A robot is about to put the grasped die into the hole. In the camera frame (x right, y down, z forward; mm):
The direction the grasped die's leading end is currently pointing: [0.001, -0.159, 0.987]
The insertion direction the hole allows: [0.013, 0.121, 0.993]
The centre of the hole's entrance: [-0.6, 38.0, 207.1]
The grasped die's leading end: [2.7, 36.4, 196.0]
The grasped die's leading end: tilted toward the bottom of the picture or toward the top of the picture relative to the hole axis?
up

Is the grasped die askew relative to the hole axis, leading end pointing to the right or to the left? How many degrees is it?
left, 1 degree

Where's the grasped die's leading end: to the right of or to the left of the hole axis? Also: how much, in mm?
right, 3.4 mm
